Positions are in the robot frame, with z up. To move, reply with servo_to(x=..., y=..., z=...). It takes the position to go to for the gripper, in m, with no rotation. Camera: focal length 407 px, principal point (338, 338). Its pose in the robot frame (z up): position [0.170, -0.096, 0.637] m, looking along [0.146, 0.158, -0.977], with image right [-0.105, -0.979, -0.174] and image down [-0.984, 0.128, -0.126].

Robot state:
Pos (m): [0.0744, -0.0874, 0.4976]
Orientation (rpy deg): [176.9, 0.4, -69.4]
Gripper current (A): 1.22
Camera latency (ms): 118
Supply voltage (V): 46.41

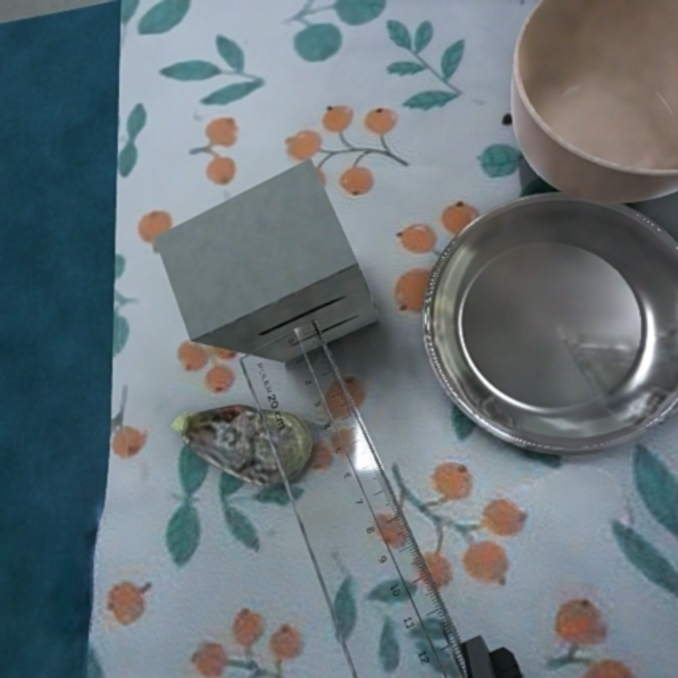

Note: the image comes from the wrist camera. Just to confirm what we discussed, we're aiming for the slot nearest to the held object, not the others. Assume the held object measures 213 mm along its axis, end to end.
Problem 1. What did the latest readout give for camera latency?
118 ms
